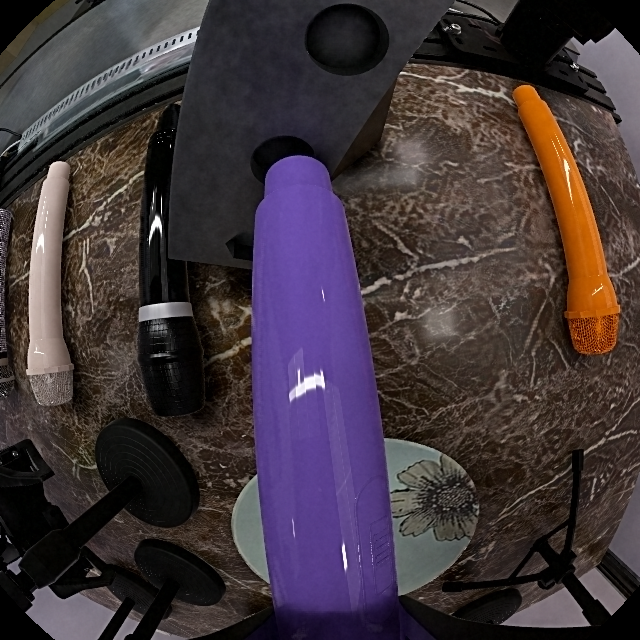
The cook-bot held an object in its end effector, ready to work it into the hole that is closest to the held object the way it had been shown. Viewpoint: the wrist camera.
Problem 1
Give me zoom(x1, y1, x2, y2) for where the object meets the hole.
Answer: zoom(130, 60, 500, 430)
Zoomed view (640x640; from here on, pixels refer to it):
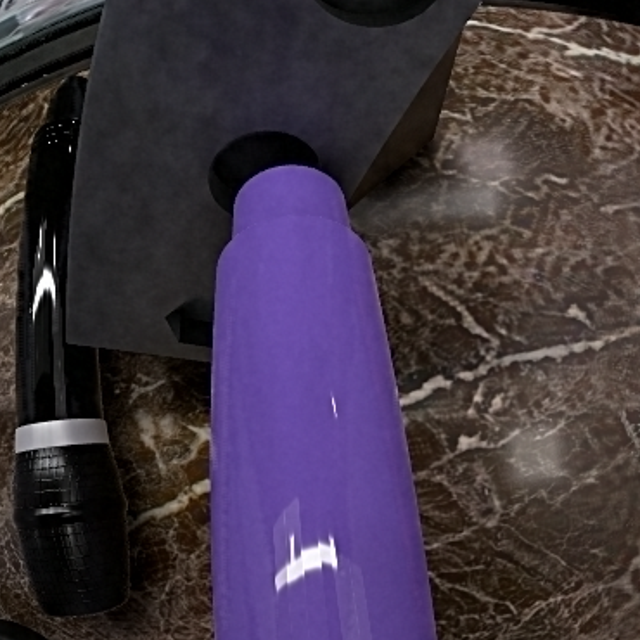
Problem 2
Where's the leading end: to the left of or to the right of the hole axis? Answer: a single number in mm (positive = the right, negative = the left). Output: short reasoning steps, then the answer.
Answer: Leading end at (289, 205), hole at (265, 179)
Gap along the axis ≈ 4.0 mm
Pushed straight in, it lands at (288, 196)
Its miss has a component of 22.0 px to the right
Scale that way ≈ 4.36 px/mm
Offset = 22.0 / 4.36 = 5.0 mm
=> 5.0
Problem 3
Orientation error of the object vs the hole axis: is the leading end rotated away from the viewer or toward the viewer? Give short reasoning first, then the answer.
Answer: Leading end at (289, 205)
50 mm back along its center line: (304, 397)
If it were straight, that would be at (306, 386)
The difference has a component of 10.7 px away from the viewer
At about 3.11 px/mm, that's 10.7 / 3.11 = 3.4 mm
Its rear end leans asin(3.4 / 50) = 4° that way, so its leading end points toward the viewer
=> toward
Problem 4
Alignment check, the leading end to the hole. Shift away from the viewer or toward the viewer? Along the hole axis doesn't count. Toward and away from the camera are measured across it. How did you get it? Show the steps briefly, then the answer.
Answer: Leading end at (289, 205), hole at (265, 179)
Gap along the axis ≈ 4.0 mm
Pushed straight in, it lands at (288, 196)
Its miss has a component of 18.3 px away from the viewer
Scale that way ≈ 3.43 px/mm
Offset = 18.3 / 3.43 = 5.3 mm
=> toward
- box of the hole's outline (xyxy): [208, 130, 322, 222]
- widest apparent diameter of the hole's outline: 115 px
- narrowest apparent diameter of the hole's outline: 91 px
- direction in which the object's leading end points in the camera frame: [-0.09, -0.93, 0.36]
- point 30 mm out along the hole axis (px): (268, 266)
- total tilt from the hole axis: 4°
